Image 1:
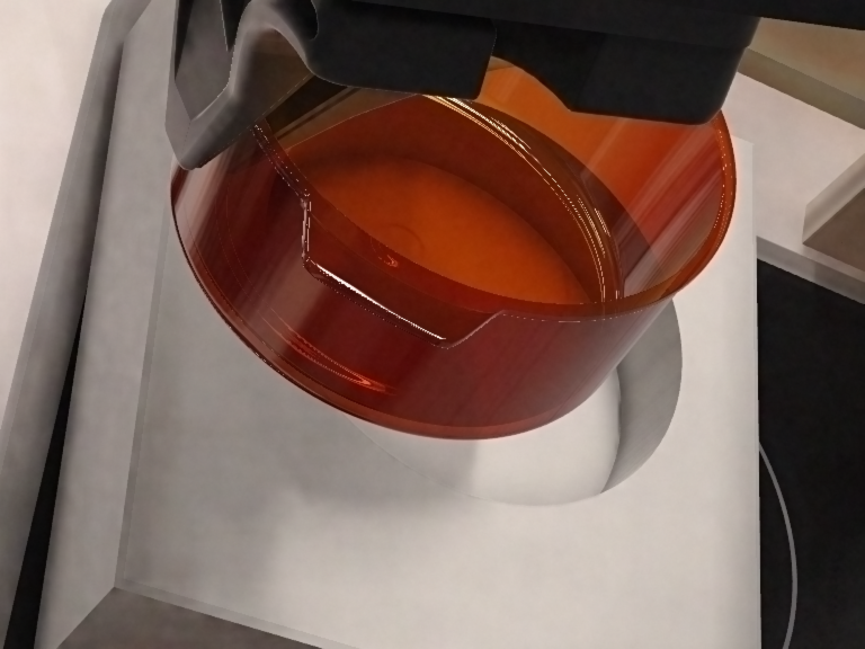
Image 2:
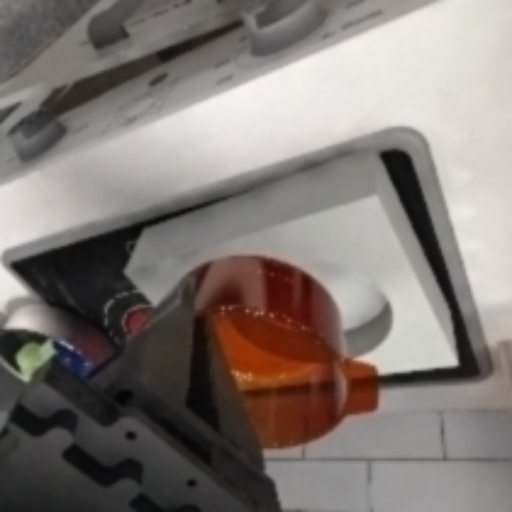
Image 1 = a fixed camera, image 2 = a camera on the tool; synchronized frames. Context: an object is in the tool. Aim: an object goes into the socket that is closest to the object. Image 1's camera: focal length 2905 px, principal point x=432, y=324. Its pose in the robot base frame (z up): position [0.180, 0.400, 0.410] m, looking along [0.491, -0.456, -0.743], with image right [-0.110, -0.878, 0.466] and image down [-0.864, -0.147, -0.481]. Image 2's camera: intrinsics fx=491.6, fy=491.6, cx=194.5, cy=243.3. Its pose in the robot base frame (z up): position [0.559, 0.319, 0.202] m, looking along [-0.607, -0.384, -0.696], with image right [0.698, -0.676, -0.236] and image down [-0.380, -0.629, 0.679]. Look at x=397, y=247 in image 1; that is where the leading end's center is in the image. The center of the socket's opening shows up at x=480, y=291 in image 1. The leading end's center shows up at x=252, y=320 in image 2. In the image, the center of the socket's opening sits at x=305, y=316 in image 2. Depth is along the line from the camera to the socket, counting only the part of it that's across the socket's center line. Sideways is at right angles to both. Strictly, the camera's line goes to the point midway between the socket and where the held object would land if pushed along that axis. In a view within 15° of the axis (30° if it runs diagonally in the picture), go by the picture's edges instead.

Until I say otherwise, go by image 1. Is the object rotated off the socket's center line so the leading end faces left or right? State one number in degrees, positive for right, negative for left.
+8
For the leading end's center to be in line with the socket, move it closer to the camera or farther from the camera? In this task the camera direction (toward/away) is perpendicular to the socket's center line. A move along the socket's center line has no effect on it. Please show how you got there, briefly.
Image 1: leading end at x=397, y=247, socket at x=480, y=291
Image 2: leading end at x=252, y=320, socket at x=305, y=316
Let g be the gap along the axis, d the offset away from image 1's camera, and s the offset to the right in image 1
s ≈ -15.3 mm
In image 1 it looks -4.3 mm out along the axis: 0.68 g + 0.73 d + 0.02 s = -4.3
In image 2 it looks -23.6 mm across the axis (right is positive): 1.0 d - 0.05 s = -23.6
Solving: g = 20.3 mm, d = -24.4 mm
Answer: Farther
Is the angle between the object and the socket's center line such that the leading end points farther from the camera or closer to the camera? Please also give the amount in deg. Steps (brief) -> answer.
If it were straight, the object would be seen about 43° from end-on
It's seen about 46° from end-on
Its tail end leans 46 - 43 = 3° farther from the camera, so its leading end points closer to the camera
Answer: 3° closer
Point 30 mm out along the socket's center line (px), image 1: x=566, y=203
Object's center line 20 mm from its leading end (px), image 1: x=443, y=170
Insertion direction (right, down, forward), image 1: [-0.47, 0.48, 0.74]
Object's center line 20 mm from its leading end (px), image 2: x=248, y=352
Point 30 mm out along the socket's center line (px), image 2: x=300, y=366
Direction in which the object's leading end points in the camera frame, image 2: [0.20, -0.57, 0.79]
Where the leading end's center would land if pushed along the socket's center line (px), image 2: x=259, y=288
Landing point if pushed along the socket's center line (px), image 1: x=342, y=307
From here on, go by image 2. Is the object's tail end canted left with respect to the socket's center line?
No
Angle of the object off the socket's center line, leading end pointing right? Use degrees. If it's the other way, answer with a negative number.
-2
